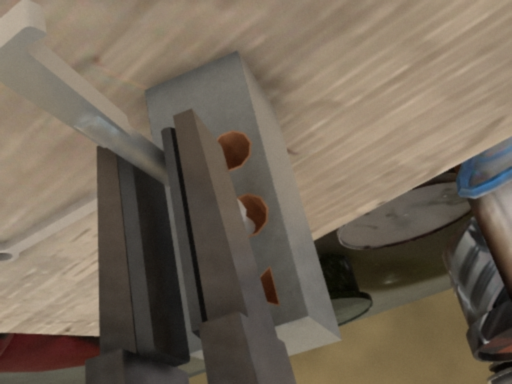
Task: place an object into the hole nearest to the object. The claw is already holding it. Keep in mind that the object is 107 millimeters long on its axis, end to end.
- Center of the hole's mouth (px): [246, 215]
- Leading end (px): [247, 227]
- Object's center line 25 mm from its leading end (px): [217, 206]
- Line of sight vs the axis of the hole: 28.8°
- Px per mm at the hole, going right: 3.2
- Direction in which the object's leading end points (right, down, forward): [0.29, 0.27, 0.92]
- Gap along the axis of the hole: 1.1 mm
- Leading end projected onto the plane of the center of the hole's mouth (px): [249, 228]
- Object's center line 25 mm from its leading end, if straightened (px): [213, 196]
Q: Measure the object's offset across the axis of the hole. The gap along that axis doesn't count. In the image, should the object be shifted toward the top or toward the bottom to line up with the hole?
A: Toward the top
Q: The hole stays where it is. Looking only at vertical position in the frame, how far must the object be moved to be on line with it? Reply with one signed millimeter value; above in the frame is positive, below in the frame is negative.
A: +4.1 mm
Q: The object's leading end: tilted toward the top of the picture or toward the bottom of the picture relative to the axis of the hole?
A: Up
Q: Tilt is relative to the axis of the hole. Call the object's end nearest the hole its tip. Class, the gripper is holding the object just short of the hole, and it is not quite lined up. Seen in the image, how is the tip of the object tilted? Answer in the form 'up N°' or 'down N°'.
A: up 6.2°
